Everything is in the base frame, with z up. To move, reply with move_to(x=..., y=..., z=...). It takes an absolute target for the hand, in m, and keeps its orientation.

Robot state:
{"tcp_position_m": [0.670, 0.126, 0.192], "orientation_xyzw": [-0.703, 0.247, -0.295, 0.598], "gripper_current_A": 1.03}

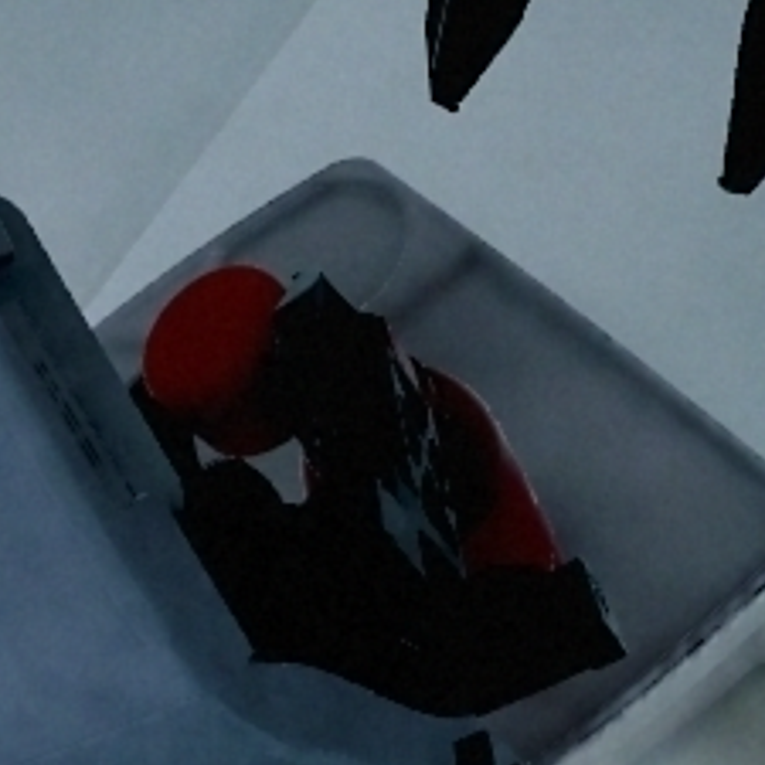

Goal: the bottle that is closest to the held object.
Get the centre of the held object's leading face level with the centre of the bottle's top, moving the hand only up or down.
move_to(x=0.670, y=0.126, z=0.188)
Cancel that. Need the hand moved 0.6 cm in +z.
move_to(x=0.670, y=0.126, z=0.198)
